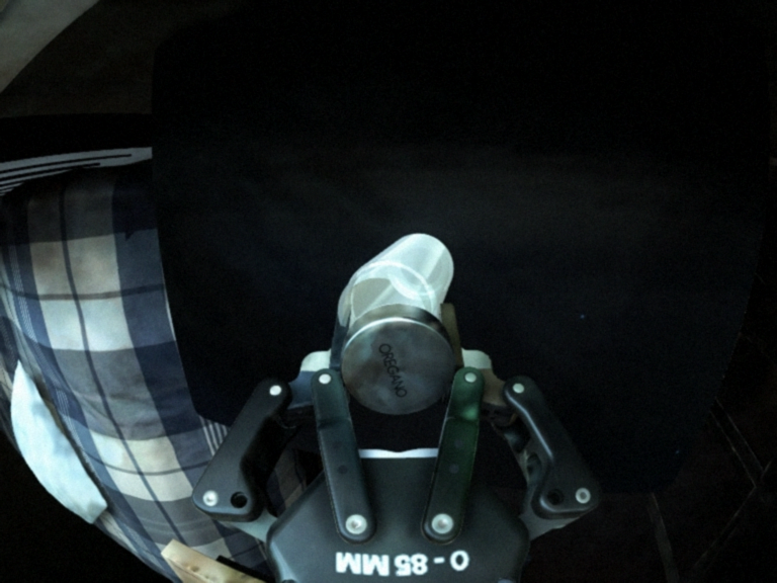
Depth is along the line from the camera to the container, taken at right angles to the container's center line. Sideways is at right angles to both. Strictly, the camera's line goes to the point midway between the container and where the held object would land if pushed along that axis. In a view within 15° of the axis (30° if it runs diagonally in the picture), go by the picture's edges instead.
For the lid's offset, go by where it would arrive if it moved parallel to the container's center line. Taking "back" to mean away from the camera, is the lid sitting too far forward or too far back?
too far back

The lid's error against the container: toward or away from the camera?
Away

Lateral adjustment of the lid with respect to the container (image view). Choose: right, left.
Left

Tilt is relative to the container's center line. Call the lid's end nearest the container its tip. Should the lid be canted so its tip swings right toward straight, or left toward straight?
Right
